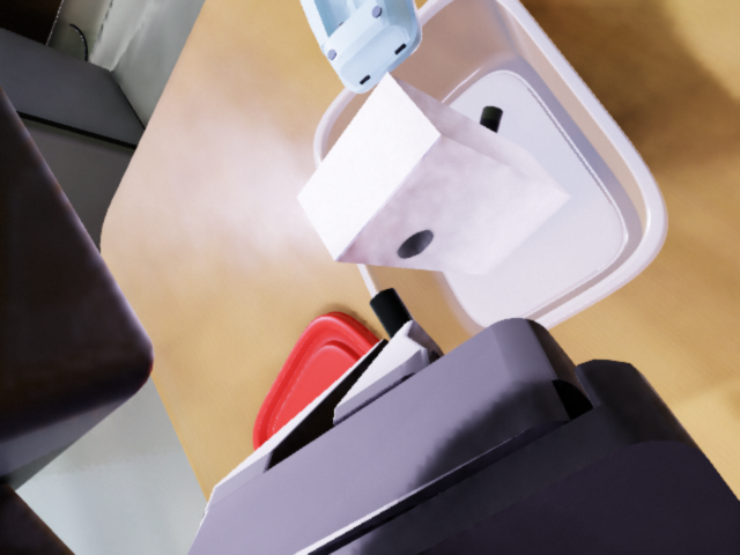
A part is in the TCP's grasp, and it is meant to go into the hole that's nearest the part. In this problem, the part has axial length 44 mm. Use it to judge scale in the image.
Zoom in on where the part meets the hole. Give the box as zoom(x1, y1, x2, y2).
zoom(240, 170, 500, 430)
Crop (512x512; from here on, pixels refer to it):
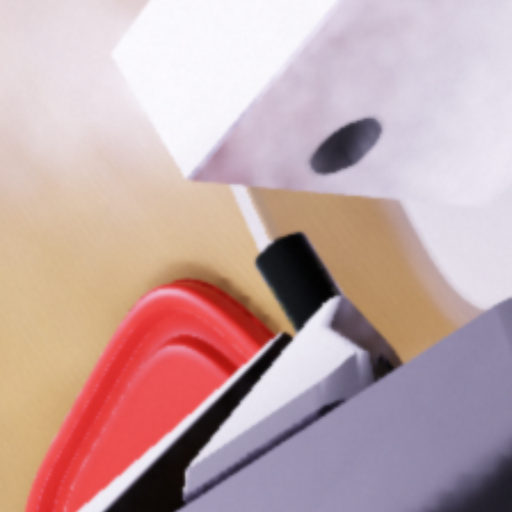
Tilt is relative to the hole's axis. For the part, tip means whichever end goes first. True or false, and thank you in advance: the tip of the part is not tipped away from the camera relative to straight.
True
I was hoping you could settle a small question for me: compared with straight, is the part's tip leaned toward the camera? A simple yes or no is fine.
Yes
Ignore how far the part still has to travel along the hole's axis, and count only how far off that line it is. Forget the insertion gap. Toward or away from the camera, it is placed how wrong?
Too much toward the camera
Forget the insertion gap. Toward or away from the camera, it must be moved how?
Away from the camera
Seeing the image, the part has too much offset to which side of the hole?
The left
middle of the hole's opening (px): [346, 147]
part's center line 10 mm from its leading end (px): [305, 289]
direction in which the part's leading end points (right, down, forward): [-0.50, -0.80, 0.32]
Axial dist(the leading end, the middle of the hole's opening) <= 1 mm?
no
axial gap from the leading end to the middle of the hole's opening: 11 mm
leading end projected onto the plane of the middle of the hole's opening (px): [244, 192]
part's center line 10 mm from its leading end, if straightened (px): [303, 287]
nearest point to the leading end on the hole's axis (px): [378, 193]
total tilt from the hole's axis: 8°
